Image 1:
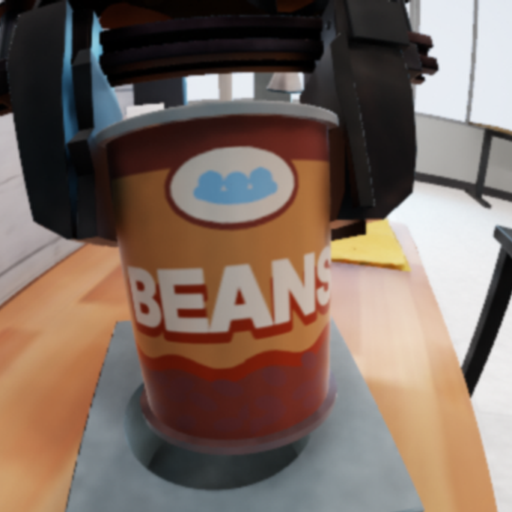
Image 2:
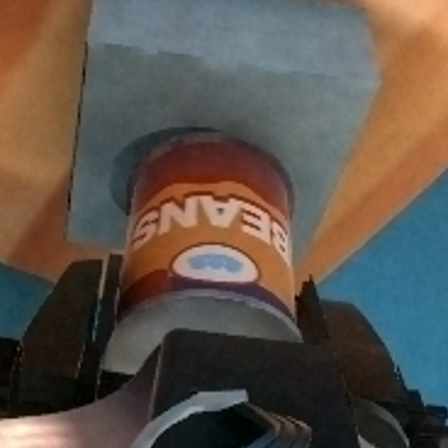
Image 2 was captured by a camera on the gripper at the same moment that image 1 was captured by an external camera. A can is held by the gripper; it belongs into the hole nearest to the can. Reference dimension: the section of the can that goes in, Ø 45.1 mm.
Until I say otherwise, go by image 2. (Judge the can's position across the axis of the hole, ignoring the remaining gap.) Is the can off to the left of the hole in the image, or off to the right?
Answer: It's off to the right.
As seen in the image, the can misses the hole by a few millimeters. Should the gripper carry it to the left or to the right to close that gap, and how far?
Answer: To the left, 5 mm
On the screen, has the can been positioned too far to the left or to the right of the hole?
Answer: It has been positioned too far to the right.
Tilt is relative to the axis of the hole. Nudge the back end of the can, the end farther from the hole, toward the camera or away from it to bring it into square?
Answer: Away from it
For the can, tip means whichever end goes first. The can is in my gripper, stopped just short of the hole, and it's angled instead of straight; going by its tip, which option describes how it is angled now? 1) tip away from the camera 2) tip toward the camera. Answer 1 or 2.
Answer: 1
